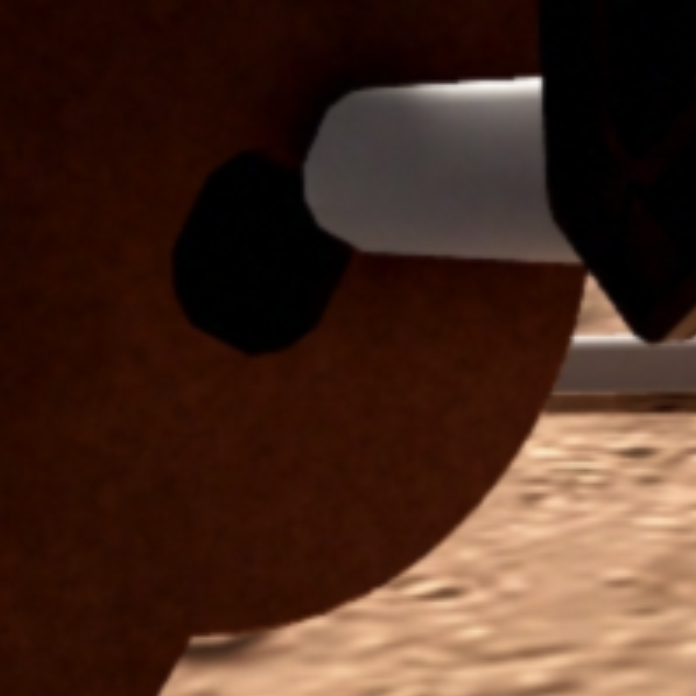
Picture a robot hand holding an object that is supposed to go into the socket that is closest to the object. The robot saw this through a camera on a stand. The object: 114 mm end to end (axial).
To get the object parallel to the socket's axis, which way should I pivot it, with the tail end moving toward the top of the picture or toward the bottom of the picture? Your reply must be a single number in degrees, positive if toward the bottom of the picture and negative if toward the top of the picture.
7

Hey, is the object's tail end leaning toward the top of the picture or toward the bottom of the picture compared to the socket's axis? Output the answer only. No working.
Up

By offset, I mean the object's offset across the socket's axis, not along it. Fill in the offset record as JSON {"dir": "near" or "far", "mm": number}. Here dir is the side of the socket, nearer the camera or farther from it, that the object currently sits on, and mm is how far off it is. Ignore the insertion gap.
{"dir": "far", "mm": 6.7}

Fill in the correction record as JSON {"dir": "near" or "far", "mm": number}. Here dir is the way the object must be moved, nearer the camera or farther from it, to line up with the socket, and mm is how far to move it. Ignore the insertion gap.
{"dir": "near", "mm": 6.7}

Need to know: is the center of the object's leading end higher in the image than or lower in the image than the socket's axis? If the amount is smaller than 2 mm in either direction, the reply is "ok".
Higher

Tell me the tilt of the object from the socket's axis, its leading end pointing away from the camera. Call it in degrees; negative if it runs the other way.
3

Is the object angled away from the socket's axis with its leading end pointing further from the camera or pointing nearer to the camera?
Further
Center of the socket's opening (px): [264, 252]
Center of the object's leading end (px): [371, 170]
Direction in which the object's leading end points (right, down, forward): [-0.47, -0.17, 0.86]
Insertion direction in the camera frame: [-0.49, -0.30, 0.82]
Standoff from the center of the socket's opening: 1.0 mm
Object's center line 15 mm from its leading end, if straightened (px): [470, 197]
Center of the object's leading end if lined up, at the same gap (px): [269, 254]
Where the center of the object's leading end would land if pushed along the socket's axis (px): [365, 168]
